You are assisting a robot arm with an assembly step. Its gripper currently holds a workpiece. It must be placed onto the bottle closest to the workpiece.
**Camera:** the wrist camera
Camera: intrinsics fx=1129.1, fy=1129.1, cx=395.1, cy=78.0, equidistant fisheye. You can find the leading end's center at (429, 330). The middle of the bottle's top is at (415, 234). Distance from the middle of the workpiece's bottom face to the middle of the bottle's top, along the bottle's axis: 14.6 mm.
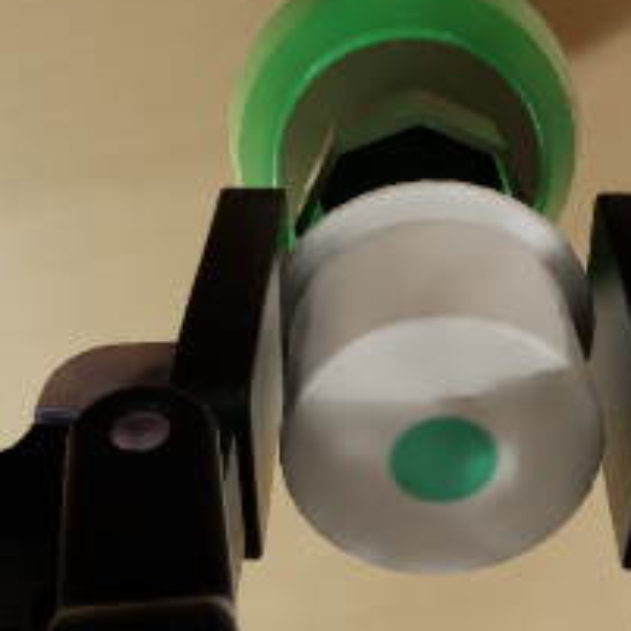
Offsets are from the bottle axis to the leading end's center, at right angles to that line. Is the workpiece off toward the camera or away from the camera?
away from the camera
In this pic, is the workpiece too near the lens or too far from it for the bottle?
Too far
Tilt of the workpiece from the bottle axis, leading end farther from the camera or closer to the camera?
closer
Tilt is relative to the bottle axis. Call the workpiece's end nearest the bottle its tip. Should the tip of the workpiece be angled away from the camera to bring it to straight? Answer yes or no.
yes
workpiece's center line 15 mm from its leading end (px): (439, 408)
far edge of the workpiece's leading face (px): (445, 460)
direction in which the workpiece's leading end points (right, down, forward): [-0.04, -0.31, 0.95]
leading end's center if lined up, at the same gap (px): (419, 271)
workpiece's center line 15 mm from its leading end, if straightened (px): (436, 384)
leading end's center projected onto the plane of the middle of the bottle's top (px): (424, 287)
